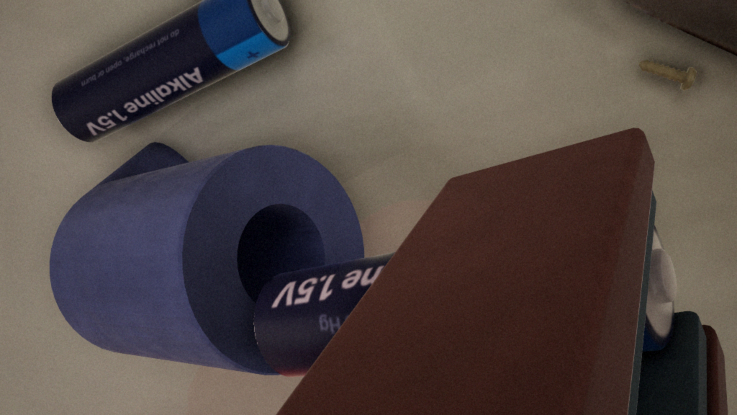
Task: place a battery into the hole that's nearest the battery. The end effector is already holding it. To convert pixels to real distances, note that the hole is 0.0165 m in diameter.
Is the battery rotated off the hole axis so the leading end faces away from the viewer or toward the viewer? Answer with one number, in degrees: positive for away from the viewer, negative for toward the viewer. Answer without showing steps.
-9
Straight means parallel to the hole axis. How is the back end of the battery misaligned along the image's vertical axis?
Tilted up
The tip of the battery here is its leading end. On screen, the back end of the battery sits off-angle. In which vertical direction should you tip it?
Down
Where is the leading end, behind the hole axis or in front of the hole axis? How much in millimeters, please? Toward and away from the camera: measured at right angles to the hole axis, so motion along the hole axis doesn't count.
In front, 4.9 mm
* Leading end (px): (288, 324)
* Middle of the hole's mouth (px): (283, 258)
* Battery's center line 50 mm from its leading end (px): (666, 275)
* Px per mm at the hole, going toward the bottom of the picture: 6.6
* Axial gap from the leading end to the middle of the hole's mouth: 7.9 mm
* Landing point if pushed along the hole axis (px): (254, 322)
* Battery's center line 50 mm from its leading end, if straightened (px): (641, 347)
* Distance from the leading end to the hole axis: 10.6 mm
